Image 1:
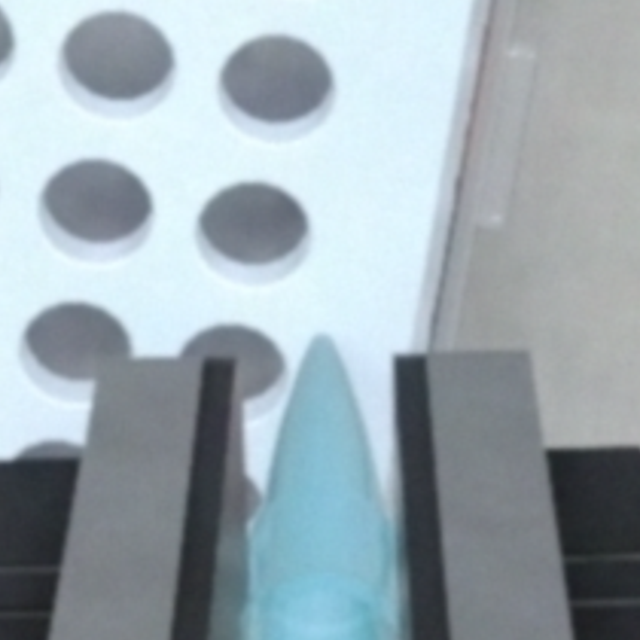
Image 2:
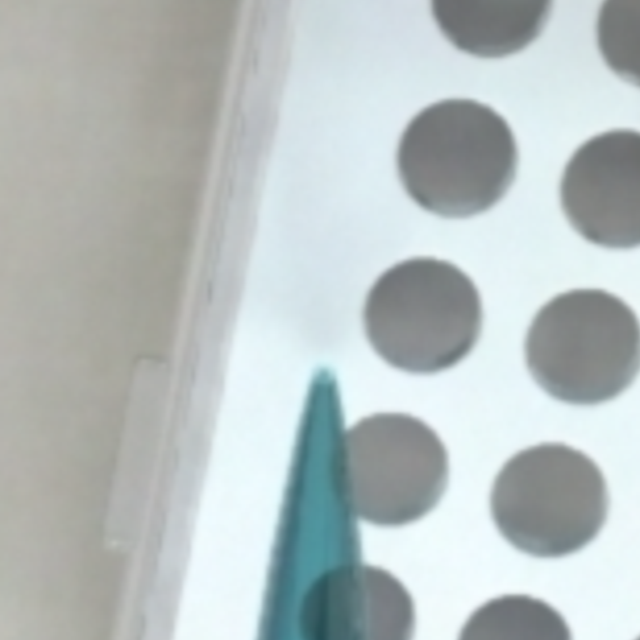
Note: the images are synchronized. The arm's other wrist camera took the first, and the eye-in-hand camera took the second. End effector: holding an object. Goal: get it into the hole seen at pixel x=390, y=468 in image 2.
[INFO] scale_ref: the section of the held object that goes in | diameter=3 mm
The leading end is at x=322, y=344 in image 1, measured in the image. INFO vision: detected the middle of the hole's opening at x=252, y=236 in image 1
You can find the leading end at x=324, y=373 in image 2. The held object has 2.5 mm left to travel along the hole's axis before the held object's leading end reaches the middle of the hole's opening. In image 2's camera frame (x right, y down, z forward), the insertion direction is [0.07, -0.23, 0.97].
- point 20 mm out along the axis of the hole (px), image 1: x=244, y=365
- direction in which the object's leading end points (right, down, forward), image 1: [-0.01, -0.18, 0.98]
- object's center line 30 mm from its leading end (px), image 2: x=314, y=602
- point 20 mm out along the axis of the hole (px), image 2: x=397, y=553
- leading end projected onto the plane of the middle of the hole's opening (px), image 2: x=323, y=365
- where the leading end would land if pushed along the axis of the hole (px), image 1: x=322, y=328

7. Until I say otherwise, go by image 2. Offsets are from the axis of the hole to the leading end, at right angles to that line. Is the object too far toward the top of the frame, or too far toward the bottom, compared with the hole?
Too far toward the top

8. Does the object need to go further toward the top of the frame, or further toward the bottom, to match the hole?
Further toward the bottom

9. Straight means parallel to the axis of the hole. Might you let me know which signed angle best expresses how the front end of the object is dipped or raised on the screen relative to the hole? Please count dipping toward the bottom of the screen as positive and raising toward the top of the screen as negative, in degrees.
-12°

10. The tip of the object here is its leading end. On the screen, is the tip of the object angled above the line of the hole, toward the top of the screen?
Yes

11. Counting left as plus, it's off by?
4.4 mm

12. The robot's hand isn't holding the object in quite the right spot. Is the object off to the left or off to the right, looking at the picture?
It's off to the left.

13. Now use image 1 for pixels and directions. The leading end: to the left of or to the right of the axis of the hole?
right

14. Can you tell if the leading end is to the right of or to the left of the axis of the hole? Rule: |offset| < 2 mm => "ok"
right

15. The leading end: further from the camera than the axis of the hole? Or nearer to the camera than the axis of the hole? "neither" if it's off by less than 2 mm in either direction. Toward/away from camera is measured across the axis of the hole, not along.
further

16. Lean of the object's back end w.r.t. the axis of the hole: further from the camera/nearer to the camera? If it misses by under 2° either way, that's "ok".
nearer
